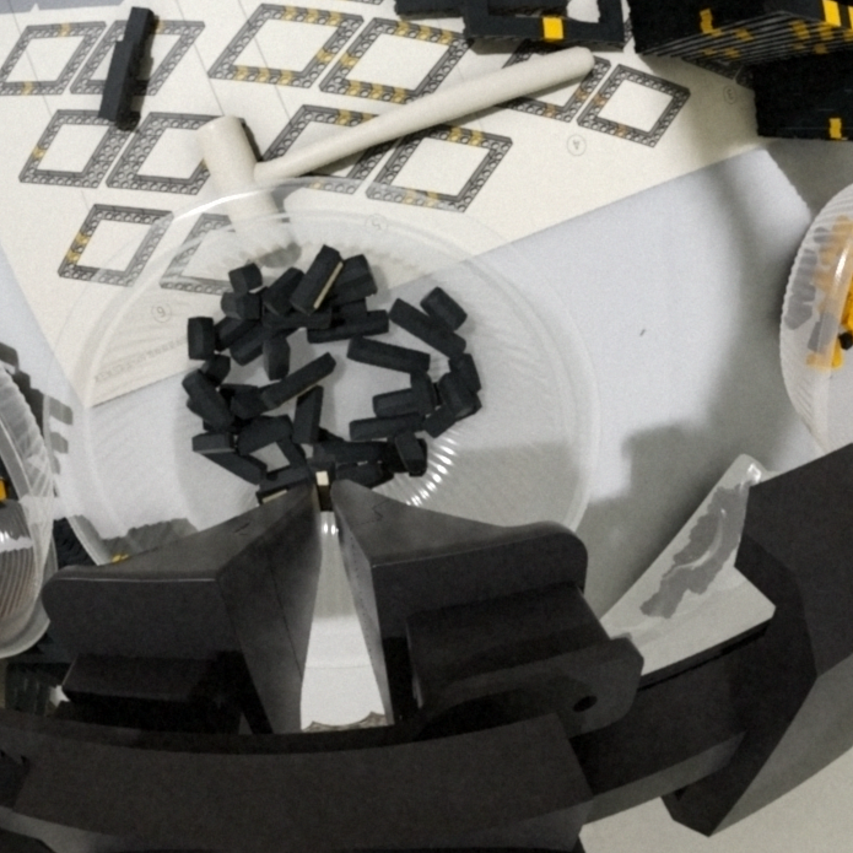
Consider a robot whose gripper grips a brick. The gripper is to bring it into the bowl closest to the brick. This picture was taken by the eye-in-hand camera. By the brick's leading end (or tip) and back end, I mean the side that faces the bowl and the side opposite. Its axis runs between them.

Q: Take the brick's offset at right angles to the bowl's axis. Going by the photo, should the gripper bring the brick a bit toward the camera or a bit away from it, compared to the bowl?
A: A bit away from the camera, 7.0 mm.

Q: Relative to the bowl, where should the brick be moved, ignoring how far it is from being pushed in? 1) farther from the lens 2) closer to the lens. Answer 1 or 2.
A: 1

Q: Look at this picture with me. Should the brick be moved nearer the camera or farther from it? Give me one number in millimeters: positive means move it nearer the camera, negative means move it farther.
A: -7.0 mm

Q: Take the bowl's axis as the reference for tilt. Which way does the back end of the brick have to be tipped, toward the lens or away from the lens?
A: Away from the lens

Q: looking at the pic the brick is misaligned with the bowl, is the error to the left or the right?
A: to the right

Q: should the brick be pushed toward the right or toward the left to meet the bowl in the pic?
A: toward the left
